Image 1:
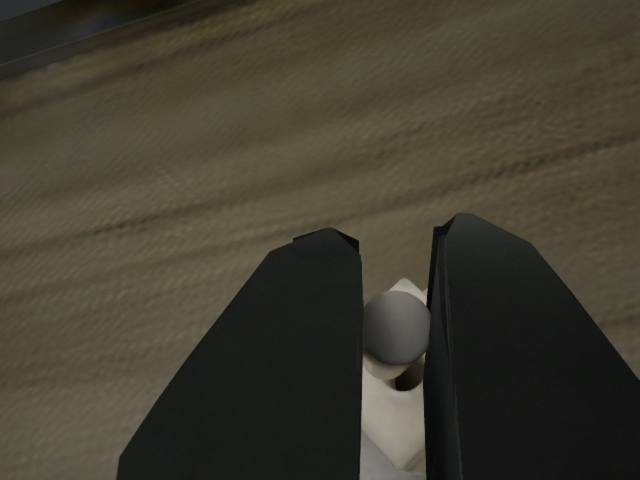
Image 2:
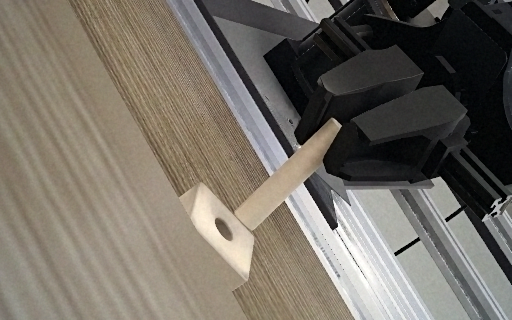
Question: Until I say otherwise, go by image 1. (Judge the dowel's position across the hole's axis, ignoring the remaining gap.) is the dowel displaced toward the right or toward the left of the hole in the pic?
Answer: toward the left
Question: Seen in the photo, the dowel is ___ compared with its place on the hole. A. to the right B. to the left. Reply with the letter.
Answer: B
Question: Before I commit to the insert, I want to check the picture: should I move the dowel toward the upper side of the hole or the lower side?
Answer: Move it toward the lower side in the picture.
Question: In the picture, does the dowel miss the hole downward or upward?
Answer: It misses upward in the picture.
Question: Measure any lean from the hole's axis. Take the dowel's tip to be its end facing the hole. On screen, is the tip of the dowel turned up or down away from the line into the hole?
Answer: up
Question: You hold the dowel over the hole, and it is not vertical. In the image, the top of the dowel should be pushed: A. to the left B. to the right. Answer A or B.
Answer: A
